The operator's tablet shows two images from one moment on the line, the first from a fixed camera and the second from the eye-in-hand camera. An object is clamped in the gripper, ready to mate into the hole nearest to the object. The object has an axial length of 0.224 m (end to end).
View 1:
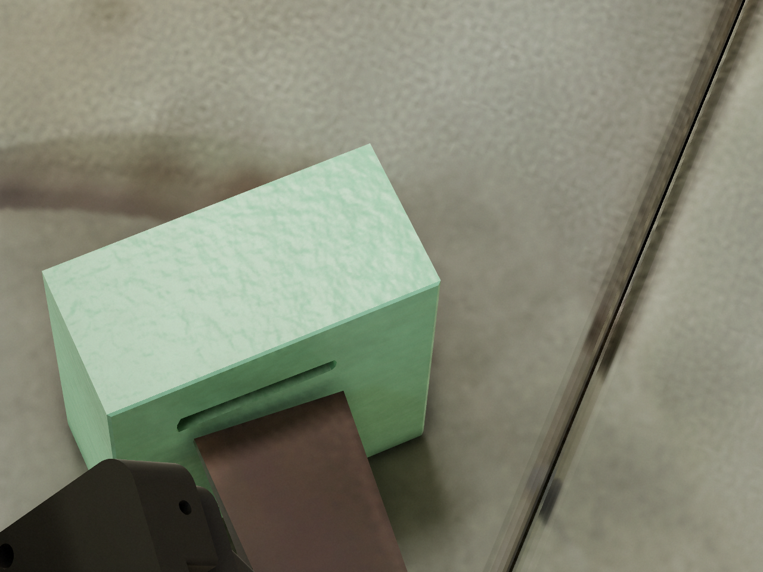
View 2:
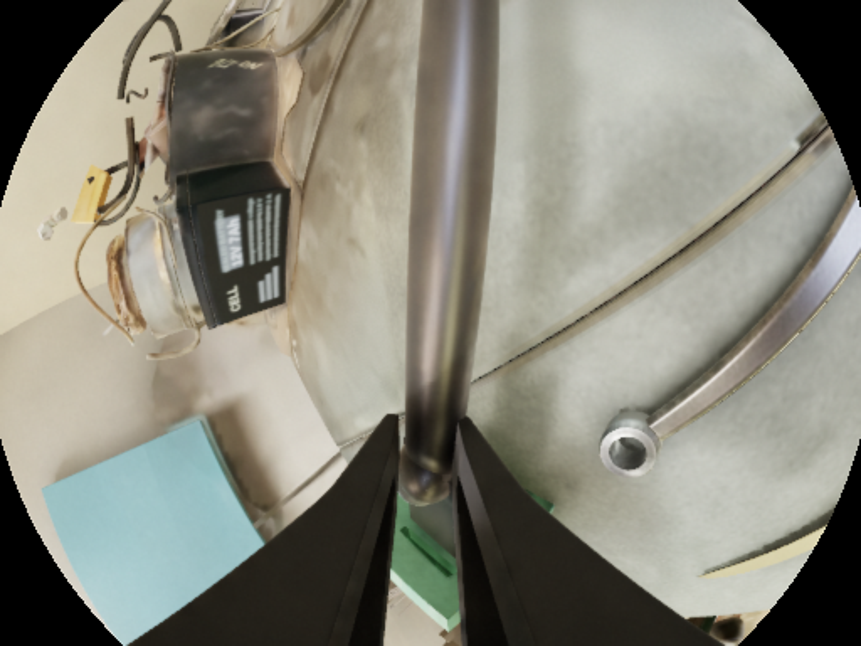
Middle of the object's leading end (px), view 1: (268, 415)
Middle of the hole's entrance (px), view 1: (257, 394)
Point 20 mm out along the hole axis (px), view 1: (299, 483)
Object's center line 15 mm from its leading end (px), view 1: (294, 485)
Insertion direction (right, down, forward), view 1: [-0.42, -0.83, 0.38]
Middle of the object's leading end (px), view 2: (434, 538)
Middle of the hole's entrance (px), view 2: (425, 551)
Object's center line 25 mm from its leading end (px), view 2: (436, 511)
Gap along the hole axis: 2.5 mm
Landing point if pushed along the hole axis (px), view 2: (434, 541)
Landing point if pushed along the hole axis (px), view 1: (263, 404)

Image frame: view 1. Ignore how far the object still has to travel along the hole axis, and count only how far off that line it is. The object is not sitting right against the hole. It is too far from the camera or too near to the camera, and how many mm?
Too far from the camera, by 6.3 mm.

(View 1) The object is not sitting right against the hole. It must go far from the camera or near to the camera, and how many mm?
Near to the camera, by 6.3 mm.

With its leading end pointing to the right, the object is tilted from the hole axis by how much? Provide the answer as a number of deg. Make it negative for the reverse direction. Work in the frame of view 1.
4.7

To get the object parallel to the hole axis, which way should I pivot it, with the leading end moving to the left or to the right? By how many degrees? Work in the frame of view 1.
4.7° left

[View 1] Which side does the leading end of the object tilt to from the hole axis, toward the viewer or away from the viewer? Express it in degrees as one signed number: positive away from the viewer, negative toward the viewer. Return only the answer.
-2.7

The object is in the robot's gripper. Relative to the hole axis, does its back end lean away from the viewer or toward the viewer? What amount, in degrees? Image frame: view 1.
2.7° away

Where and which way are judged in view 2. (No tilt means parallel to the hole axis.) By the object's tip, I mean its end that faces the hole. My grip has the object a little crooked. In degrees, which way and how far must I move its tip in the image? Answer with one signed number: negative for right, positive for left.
-5.2°

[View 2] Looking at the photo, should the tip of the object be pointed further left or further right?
It should be pointed further right.
